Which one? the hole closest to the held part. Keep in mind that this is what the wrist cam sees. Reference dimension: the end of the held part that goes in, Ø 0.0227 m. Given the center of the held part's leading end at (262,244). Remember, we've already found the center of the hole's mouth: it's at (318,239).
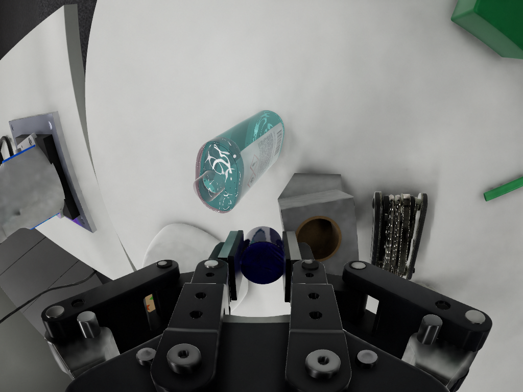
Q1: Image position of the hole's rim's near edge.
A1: (312,219)
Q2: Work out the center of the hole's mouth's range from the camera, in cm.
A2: 16.3 cm
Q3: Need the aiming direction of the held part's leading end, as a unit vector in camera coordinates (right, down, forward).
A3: [0.01, -0.18, 0.98]
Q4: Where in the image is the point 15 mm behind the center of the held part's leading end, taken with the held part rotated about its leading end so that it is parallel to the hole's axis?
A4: (262,253)
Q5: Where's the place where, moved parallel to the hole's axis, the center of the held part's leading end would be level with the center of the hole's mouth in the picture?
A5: (263,240)
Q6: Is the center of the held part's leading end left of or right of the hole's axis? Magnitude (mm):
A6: Left, 32 mm
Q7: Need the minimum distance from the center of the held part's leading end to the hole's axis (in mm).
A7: 34 mm
